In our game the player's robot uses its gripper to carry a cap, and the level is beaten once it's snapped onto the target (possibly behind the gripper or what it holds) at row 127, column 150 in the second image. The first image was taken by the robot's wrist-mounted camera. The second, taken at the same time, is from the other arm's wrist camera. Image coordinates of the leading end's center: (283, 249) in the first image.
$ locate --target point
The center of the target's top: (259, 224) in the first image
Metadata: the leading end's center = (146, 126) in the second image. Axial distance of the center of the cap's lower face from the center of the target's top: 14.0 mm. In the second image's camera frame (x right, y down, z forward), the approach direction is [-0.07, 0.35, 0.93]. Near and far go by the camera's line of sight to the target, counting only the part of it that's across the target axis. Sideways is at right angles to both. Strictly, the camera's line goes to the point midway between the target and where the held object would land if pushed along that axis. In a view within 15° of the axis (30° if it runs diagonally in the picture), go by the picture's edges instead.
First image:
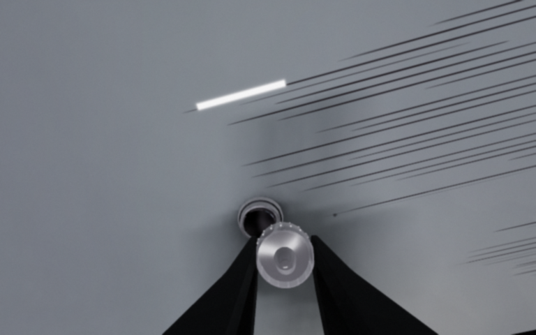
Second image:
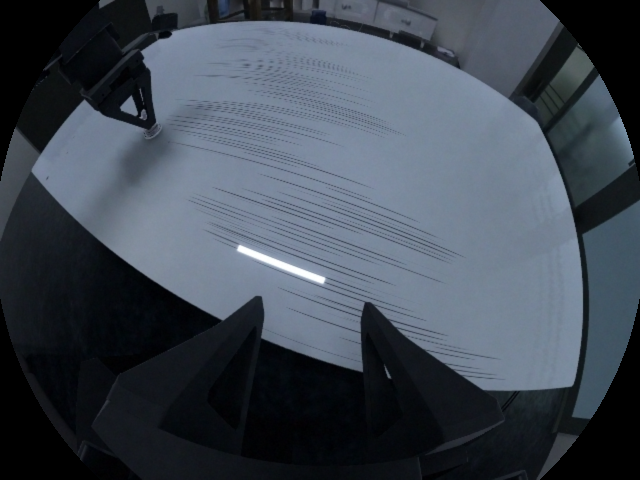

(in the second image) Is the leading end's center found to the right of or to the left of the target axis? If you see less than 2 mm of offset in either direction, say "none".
Left
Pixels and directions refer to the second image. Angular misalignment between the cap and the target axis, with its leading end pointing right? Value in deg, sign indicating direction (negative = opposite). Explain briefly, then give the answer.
Leading end at (146, 126)
20 mm back along its center line: (144, 113)
If it were straight, that would be at (139, 116)
The difference has a component of 5.3 px right
At about 0.78 px/mm, that's 5.3 / 0.78 = 6.8 mm
Its rear end leans asin(6.8 / 20) = 20° that way, so its leading end points left
So: -20
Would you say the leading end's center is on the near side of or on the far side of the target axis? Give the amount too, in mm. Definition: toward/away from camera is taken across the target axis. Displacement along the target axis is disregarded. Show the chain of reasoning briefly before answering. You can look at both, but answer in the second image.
The second image: leading end at (146, 126), target at (150, 127)
The first image: leading end at (283, 249), target at (259, 224)
Let g be the gap along the axis, d the offset away from the second image's camera, and s the offset to the right in the second image
s ≈ -4.4 mm
In the second image it looks 5.2 mm out along the axis: 0.88 g + 0.47 d = 5.2
In the first image it looks 14.3 mm across the axis (right is positive): -0.99 d + 0.13 s = 14.3
Solving: g = 13.9 mm, d = -15.0 mm
So: 15.0 mm to the near side
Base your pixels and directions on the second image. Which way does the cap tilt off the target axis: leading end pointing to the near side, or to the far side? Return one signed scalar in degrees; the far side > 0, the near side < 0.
-8
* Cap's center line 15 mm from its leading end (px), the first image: (285, 260)
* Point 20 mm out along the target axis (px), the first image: (258, 246)
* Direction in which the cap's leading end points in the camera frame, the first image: [0.04, 0.10, 0.99]
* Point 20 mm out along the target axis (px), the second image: (144, 117)
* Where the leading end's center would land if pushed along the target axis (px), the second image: (150, 133)
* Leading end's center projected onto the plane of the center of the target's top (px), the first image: (281, 234)
